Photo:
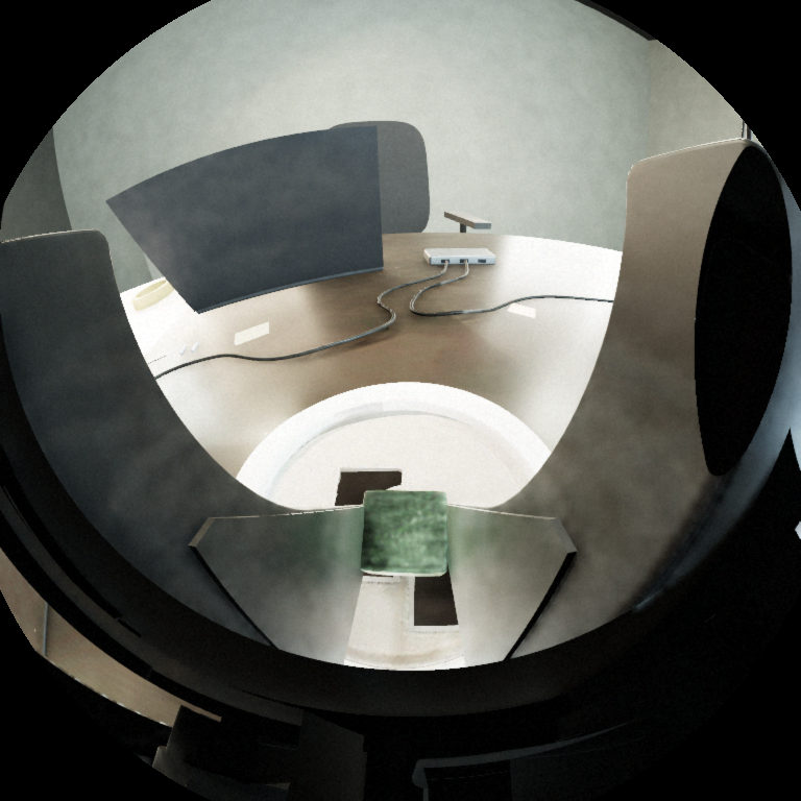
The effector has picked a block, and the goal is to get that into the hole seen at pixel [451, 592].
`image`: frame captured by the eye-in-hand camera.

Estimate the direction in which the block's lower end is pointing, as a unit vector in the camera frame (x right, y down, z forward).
[0.06, 0.57, 0.82]
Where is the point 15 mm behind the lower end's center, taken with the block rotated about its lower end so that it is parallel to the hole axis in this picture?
(406, 529)
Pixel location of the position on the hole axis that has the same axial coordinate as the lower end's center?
(454, 588)
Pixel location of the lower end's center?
(406, 542)
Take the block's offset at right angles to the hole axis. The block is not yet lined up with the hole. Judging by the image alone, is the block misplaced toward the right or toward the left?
Toward the left
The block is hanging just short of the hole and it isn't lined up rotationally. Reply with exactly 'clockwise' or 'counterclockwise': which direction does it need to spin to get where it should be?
counterclockwise
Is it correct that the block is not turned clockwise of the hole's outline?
No
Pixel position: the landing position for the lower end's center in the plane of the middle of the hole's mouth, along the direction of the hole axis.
(407, 549)
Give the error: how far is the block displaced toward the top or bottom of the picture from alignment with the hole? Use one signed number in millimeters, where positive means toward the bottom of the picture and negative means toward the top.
-21 mm
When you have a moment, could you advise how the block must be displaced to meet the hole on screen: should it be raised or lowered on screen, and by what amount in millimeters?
Lowered, 21 mm
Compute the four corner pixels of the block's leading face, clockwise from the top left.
(374, 509), (442, 510), (441, 576), (369, 574)
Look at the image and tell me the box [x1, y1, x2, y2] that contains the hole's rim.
[408, 552, 497, 632]
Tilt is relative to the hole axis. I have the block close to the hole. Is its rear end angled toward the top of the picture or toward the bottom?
Bottom
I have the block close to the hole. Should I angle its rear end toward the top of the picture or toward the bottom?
Top
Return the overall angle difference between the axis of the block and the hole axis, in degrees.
11
